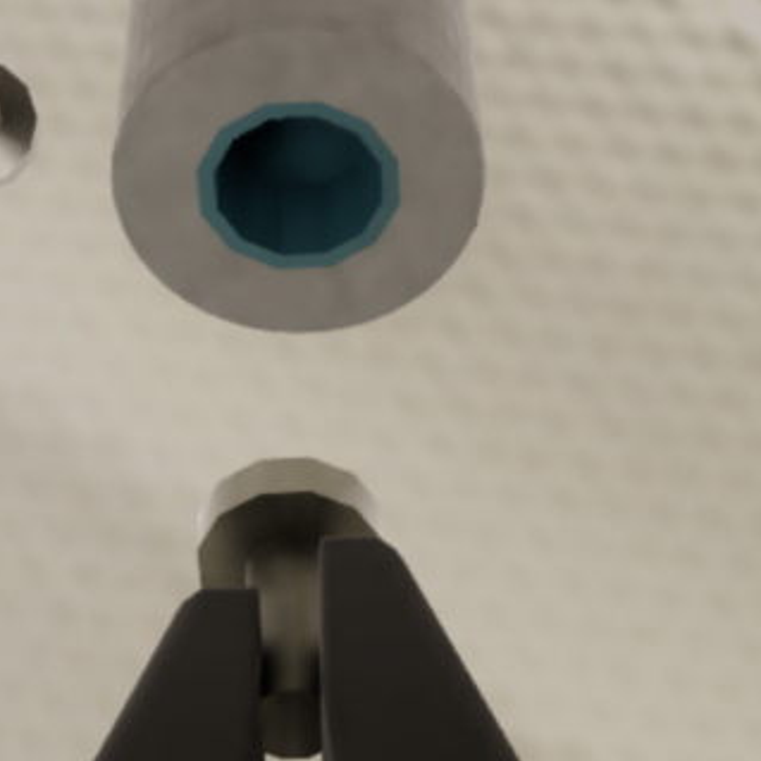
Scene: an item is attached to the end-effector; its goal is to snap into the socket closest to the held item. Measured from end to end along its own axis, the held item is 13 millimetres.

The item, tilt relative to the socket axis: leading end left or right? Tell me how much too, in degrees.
Left, 0.7°
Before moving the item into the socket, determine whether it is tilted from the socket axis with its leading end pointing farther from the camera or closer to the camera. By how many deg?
Farther, 0.9°
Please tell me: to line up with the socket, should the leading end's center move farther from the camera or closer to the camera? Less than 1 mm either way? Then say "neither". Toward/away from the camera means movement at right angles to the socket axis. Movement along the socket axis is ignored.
Farther
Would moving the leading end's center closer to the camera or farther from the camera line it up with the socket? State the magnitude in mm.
Farther, 2.4 mm
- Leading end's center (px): (290, 528)
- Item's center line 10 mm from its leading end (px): (292, 676)
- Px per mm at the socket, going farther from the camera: 13.6
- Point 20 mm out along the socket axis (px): (297, 398)
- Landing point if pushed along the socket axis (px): (294, 153)
